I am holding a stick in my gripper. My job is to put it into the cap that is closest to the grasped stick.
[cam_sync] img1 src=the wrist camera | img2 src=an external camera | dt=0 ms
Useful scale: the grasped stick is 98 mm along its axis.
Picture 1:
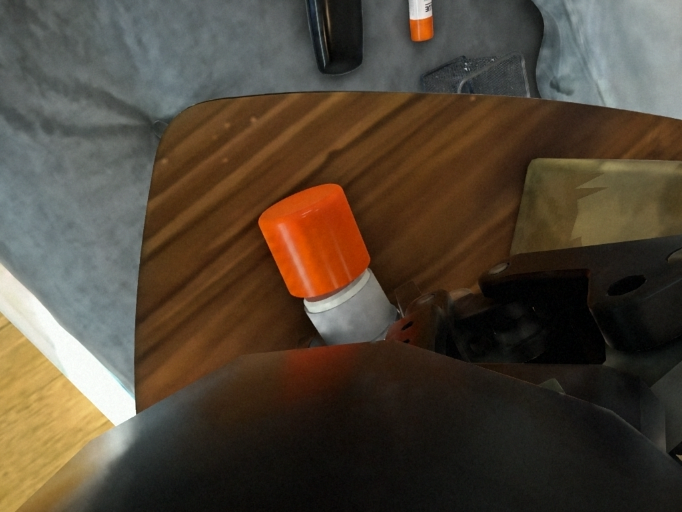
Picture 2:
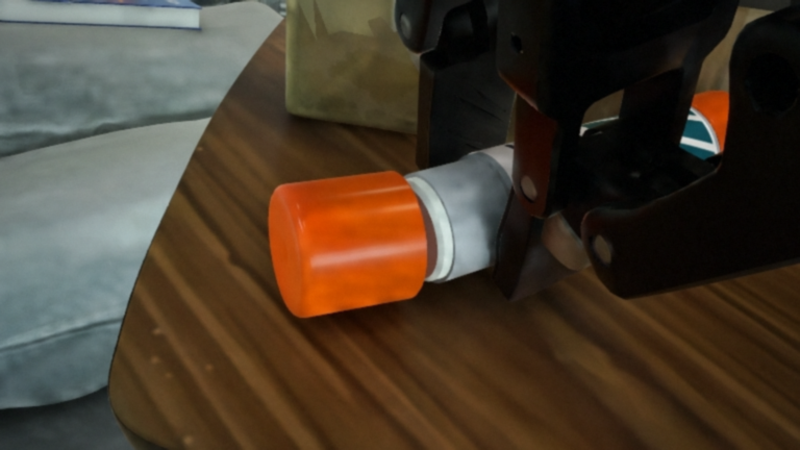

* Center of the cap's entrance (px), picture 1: x=329, y=274
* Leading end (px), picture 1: x=332, y=281
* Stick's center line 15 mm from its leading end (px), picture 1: x=355, y=319
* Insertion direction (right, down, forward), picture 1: [-0.37, -0.87, -0.33]
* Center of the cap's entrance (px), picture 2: x=399, y=234
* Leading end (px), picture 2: x=410, y=232
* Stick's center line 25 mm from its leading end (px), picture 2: x=504, y=204
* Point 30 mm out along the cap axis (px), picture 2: x=519, y=215
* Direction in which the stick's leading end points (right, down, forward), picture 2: [-0.86, 0.25, -0.44]
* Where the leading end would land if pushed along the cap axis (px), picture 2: x=399, y=234
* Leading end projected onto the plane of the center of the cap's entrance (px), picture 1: x=329, y=274

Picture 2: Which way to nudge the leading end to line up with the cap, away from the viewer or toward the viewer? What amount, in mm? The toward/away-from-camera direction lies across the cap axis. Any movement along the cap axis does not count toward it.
Away, 0.2 mm

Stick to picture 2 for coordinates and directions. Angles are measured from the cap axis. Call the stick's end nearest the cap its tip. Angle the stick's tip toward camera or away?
away

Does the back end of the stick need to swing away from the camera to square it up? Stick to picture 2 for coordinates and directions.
No

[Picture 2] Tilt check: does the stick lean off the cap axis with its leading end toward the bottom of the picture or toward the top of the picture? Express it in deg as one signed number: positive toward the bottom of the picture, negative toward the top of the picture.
7

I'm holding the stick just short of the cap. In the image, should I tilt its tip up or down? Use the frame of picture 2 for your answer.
Up
